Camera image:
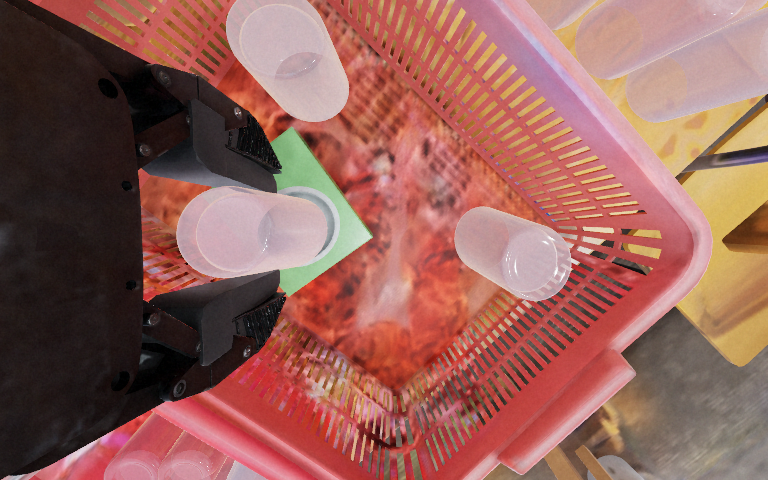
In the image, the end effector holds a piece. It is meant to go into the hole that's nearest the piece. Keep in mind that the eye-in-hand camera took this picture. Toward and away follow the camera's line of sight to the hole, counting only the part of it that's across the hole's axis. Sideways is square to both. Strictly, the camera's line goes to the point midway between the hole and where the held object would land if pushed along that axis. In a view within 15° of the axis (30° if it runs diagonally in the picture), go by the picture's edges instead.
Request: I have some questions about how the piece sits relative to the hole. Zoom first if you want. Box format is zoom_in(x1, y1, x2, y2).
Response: zoom_in(210, 150, 410, 350)
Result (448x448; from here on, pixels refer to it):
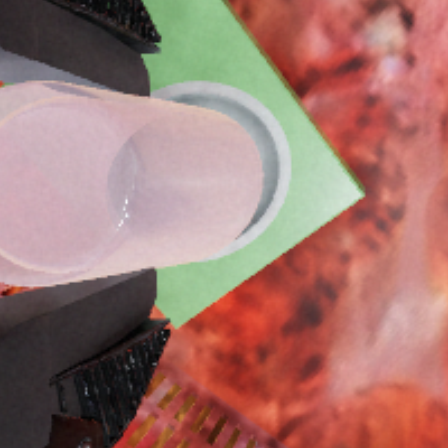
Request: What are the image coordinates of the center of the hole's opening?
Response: [193, 174]
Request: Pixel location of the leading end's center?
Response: [182, 185]
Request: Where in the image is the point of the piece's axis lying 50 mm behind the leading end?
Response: [115, 186]
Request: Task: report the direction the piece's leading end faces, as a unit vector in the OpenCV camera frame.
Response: [0.06, -0.03, 1.00]
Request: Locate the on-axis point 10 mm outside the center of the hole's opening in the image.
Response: [186, 178]
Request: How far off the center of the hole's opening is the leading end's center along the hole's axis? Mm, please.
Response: Unclear from this far: probably 1 to 27 mm. A closer look would help.
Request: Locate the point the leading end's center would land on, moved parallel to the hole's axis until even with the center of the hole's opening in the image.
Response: [188, 182]
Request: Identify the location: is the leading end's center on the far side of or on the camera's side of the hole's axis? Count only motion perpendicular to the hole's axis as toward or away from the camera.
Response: Far side
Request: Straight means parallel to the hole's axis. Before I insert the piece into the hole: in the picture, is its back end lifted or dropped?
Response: Lifted
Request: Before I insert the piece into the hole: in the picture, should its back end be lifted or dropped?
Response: Dropped
